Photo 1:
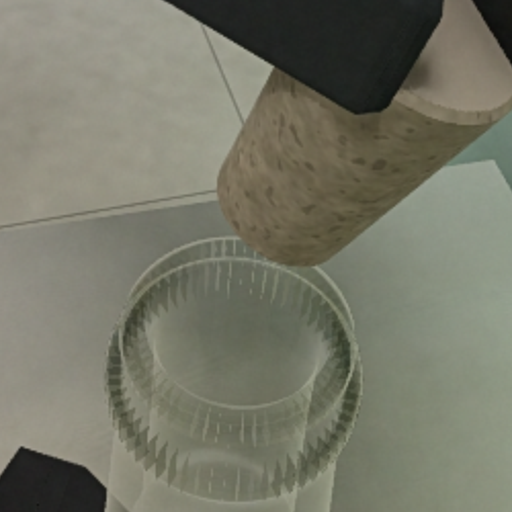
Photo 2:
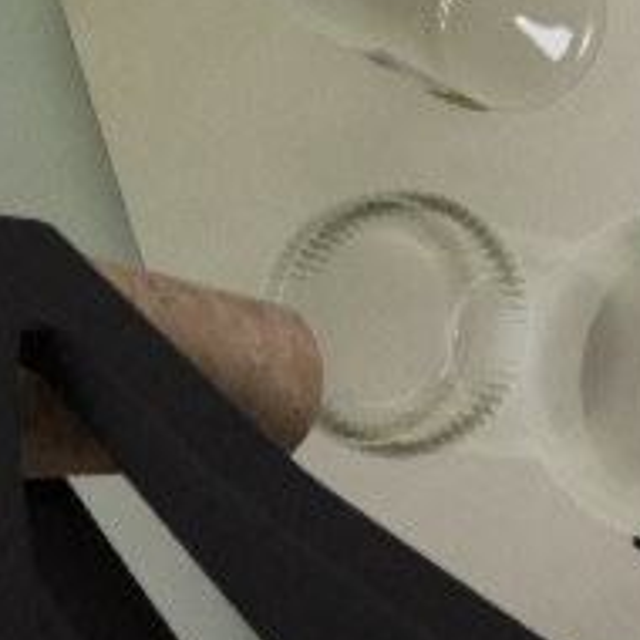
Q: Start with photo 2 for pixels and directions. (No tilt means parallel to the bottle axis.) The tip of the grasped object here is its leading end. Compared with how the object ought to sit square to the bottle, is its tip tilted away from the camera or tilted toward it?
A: Toward it
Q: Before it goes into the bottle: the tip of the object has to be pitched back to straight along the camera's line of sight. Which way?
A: Away from the lens
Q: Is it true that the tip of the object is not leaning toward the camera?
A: No
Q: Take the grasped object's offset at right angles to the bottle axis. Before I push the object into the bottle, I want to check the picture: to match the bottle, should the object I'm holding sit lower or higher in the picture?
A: higher
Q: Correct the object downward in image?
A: No
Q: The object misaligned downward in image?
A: Yes
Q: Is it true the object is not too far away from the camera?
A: No
